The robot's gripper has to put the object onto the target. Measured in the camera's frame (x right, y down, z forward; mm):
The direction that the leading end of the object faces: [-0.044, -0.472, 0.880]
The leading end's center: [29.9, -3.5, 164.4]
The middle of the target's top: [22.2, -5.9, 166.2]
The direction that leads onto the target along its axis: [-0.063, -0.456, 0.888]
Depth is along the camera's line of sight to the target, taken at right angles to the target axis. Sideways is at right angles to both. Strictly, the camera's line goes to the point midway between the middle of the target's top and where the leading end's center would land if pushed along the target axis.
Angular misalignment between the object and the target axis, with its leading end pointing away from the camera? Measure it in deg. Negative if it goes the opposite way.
-0.4
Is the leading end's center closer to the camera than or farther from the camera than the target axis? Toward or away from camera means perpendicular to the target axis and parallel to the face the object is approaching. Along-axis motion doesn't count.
farther
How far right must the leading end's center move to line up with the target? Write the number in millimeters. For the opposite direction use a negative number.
-6.1
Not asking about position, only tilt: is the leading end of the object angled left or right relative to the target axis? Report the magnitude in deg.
1.5° right
